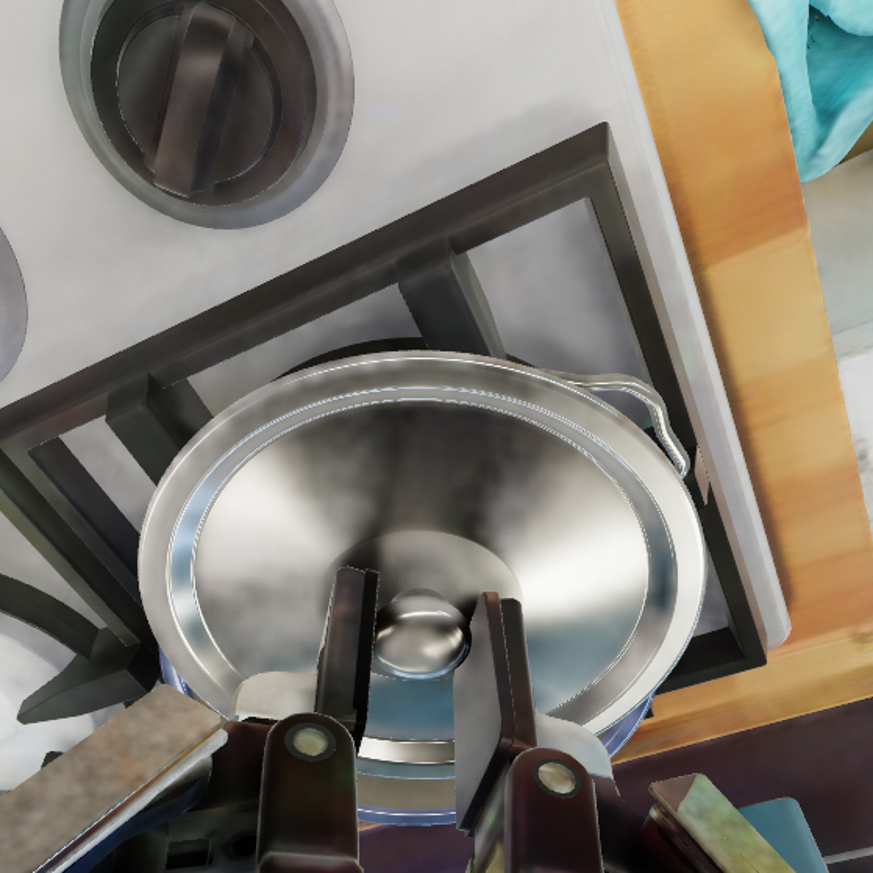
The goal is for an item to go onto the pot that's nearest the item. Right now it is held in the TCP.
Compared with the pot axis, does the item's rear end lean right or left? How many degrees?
0°
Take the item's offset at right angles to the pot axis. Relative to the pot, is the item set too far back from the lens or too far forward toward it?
Too far forward toward the lens, 23.9 mm.
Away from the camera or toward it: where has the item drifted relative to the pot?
Toward it
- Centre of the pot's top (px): (408, 681)
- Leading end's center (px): (419, 595)
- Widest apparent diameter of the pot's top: 504 px
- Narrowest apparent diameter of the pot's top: 349 px
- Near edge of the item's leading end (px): (426, 382)
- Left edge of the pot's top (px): (159, 675)
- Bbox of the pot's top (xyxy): [159, 475, 663, 826]
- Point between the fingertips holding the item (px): (418, 620)
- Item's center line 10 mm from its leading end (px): (419, 633)
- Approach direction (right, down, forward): [0.03, -0.68, 0.73]
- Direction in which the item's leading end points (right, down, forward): [0.03, -0.69, 0.73]
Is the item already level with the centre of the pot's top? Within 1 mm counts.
Yes
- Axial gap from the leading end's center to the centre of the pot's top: 0.8 mm
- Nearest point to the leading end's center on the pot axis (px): (408, 684)
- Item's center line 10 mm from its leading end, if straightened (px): (419, 633)
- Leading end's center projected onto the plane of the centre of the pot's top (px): (419, 592)
